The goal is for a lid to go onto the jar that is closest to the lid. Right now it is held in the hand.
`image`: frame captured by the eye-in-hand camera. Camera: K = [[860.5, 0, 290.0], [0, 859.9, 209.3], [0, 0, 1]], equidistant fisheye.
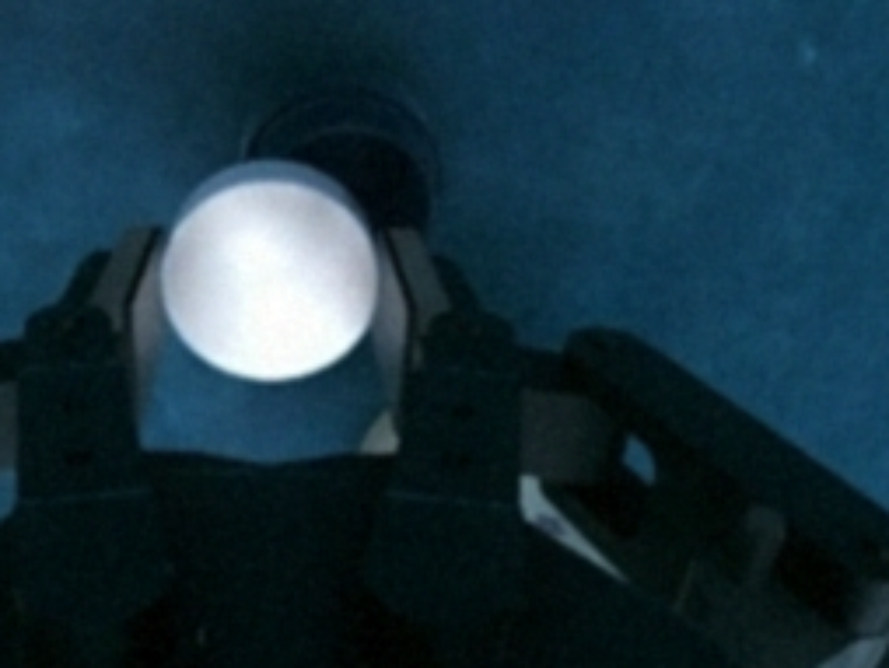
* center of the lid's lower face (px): [270, 259]
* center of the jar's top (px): [346, 210]
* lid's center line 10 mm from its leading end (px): [270, 280]
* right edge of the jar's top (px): [439, 202]
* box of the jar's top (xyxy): [253, 123, 439, 288]
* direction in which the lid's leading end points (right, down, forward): [-0.01, -0.33, 0.94]
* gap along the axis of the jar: 4 mm
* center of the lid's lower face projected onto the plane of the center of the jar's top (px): [270, 250]
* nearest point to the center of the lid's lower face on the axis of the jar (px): [348, 219]
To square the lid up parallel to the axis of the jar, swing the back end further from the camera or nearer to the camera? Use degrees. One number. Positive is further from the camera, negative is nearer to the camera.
8
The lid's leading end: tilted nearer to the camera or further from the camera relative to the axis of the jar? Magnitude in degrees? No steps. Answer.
8° further
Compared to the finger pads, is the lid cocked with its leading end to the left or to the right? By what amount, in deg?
0°
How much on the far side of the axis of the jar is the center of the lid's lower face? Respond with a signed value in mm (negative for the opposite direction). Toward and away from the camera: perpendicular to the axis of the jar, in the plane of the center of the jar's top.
8
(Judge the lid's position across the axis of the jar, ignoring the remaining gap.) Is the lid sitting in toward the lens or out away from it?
out
